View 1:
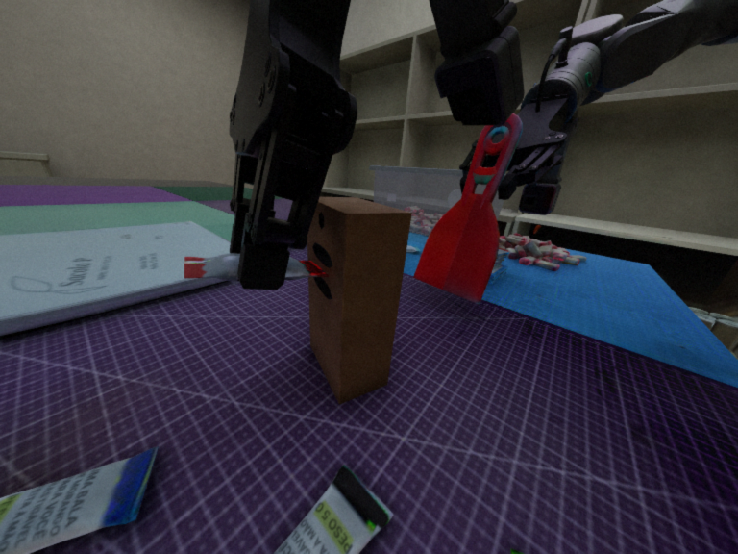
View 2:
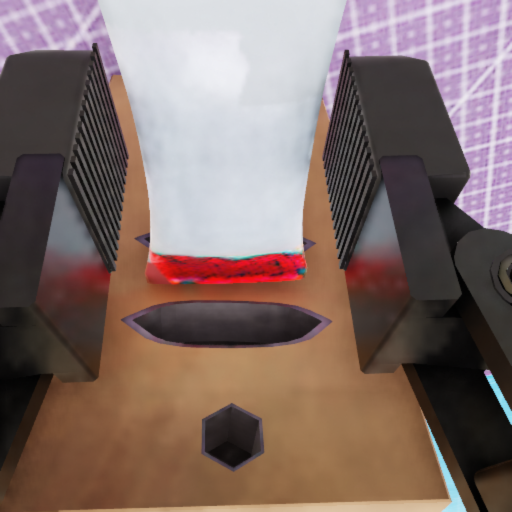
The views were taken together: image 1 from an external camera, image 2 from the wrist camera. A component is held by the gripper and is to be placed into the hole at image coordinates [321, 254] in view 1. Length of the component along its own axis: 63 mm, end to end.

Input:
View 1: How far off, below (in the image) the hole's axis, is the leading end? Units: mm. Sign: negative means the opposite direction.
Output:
+7.8
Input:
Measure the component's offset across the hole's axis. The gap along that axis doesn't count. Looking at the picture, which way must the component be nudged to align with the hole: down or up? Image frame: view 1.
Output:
Up
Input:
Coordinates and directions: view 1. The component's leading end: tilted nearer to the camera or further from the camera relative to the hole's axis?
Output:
further
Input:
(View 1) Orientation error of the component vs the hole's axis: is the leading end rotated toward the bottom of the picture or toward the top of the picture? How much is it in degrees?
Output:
7° down
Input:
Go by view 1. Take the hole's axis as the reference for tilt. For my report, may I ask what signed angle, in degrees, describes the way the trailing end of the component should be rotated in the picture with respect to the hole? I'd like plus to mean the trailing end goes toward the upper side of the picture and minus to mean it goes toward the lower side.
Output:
-7°
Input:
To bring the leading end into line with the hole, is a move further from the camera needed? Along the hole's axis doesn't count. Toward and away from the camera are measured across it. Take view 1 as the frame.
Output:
no
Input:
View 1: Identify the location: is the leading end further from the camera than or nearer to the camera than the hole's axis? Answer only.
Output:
further
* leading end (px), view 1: [319, 268]
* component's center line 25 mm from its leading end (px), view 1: [275, 267]
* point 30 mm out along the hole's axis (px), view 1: [265, 259]
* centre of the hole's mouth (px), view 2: [229, 323]
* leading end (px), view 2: [226, 281]
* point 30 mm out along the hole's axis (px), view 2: [245, 175]
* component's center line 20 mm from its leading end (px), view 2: [225, 205]
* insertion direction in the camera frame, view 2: [-0.10, 0.70, 0.70]
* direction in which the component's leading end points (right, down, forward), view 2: [-0.04, 0.58, 0.81]
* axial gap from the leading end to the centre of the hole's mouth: 1.3 mm
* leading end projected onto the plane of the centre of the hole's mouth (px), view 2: [226, 286]
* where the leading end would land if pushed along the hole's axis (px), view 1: [321, 267]
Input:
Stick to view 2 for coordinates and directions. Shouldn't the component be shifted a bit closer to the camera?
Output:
Yes
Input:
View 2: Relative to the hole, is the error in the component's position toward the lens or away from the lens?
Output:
Away from the lens
